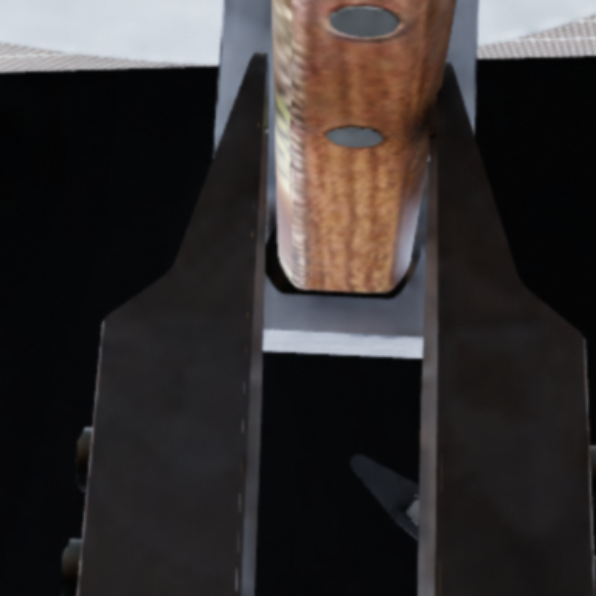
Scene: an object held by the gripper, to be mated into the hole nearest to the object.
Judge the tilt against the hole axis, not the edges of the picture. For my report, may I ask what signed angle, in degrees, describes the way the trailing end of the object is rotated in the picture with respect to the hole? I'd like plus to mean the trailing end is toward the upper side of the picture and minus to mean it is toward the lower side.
+6.6°
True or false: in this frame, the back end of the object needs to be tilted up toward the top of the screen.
False
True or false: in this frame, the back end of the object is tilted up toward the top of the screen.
True
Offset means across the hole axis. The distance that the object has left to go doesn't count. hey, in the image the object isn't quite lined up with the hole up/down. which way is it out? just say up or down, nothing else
down
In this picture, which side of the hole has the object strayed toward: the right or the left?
It has strayed toward the right.
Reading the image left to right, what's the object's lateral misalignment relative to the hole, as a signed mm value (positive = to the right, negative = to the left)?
+0.6 mm
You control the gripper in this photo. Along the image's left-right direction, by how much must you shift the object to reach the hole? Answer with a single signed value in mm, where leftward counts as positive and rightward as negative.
+0.6 mm
